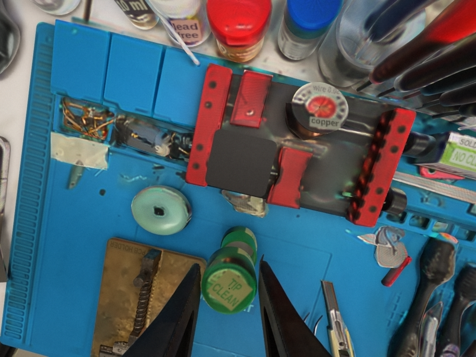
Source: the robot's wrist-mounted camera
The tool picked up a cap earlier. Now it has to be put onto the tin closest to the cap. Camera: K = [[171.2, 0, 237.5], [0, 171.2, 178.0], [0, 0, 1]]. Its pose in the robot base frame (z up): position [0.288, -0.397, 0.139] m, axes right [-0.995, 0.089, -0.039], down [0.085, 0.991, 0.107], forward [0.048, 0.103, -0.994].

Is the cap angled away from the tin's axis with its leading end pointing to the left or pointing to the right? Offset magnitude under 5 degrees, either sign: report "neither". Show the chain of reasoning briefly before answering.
Leading end at [230, 270]
10 mm back along its center line: [229, 280]
If it were straight, that would be at [228, 282]
The difference has a component of 0.9 px to the right
At about 1.8 px/mm, that's 0.9 / 1.8 = 0.5 mm
Its rear end leans asin(0.5 / 10) = 3° that way, so its leading end points to the left
Answer: neither
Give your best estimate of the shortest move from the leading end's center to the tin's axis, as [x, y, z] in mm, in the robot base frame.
[-4.3, -0.2, 0.0]
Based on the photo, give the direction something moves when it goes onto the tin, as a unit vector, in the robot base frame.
[0.00, 0.00, -1.00]
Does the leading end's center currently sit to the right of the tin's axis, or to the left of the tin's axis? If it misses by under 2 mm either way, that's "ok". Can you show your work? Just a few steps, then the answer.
Leading end at [230, 270], tin at [238, 257]
Gap along the axis ≈ 13.4 mm
Pushed straight on, it lands at [231, 258]
Its miss has a component of 6.1 px to the left
Scale that way ≈ 1.45 px/mm
Offset = 6.1 / 1.45 = 4.2 mm
Answer: Left
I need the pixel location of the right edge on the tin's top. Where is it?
[257, 259]
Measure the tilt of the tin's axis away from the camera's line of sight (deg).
31 degrees
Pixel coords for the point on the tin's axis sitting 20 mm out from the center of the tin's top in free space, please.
[236, 277]
